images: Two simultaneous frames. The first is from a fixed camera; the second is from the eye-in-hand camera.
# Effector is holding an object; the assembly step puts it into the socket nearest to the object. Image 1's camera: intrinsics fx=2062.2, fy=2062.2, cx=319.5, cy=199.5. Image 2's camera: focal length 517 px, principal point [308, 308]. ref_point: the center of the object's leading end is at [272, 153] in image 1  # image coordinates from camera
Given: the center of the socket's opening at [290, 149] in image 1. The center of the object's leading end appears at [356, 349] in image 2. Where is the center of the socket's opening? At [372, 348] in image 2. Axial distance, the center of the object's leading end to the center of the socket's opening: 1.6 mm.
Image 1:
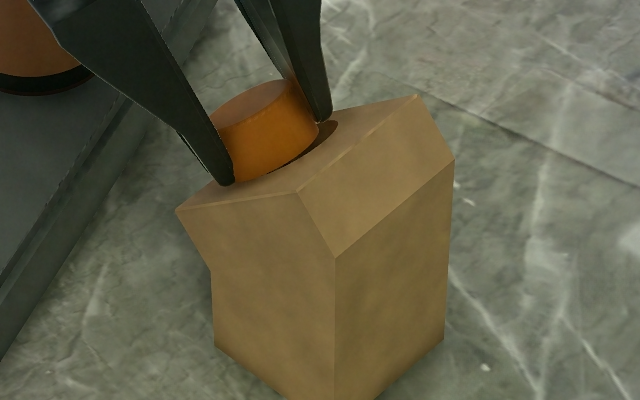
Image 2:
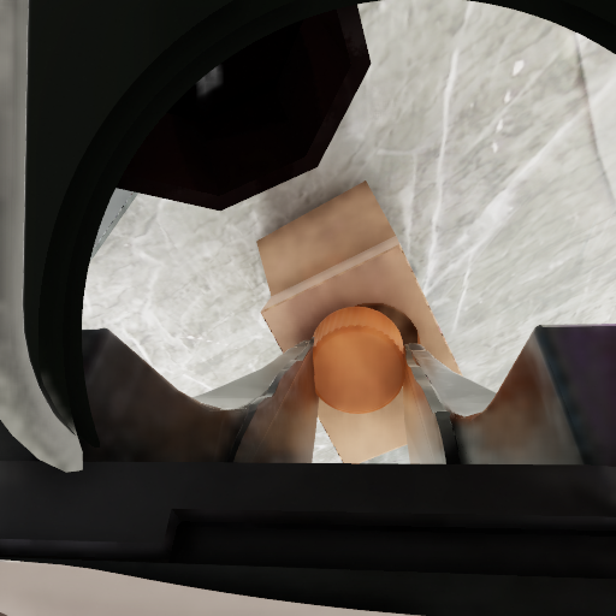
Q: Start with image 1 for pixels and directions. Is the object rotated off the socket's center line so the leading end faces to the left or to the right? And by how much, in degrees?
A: 0.9° left

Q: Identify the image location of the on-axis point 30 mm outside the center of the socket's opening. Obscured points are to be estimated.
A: [235, 53]

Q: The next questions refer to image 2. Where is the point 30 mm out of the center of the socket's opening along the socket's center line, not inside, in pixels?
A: [373, 388]

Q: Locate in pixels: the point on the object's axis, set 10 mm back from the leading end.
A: [356, 363]

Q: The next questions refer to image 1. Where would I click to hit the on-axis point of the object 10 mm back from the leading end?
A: [254, 121]

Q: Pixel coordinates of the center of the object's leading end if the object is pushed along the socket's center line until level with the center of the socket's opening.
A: [275, 158]

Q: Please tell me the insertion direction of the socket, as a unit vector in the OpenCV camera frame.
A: [0.49, 0.84, 0.25]

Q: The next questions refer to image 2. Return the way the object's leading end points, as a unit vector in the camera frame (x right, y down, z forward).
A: [0.10, -0.33, 0.94]

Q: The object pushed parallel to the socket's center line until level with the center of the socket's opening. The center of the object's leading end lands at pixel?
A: [356, 348]

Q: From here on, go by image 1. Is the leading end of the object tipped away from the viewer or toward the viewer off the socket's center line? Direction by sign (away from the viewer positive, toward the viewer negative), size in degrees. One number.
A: +4.3

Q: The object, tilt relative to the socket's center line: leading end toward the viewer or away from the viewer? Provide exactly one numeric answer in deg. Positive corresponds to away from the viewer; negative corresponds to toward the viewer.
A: +4.3

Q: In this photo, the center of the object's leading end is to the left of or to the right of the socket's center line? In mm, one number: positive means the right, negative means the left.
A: -4.8
